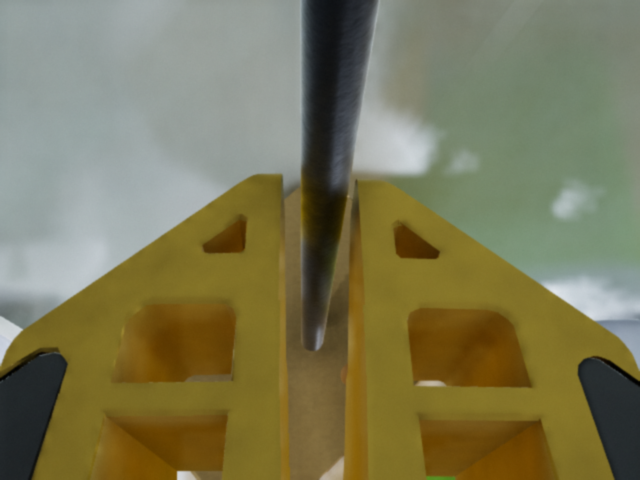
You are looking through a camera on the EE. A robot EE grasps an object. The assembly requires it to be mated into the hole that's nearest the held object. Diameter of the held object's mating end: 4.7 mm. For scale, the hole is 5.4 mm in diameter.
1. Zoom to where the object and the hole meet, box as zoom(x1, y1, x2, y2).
zoom(250, 260, 420, 430)
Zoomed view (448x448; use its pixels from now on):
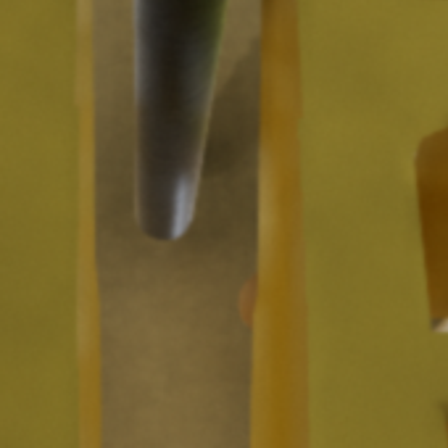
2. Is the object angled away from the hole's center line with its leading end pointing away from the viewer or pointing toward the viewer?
Away
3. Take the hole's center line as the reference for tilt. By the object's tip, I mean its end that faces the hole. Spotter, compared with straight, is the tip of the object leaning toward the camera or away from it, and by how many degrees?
Away from the camera, 4°
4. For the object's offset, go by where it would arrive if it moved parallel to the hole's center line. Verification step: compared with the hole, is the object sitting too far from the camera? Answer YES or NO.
YES
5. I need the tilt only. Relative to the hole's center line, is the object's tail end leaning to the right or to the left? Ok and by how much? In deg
8° right
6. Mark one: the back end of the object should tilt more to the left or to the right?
left
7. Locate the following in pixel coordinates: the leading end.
x=163, y=215
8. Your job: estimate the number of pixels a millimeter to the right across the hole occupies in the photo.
13.4
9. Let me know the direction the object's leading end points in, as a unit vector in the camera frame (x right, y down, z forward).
[-0.03, 0.41, 0.91]
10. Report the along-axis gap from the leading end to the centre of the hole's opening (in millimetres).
2.3
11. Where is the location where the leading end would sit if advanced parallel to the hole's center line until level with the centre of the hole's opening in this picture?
x=167, y=225
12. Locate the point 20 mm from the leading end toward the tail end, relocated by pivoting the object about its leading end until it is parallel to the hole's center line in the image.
x=125, y=123
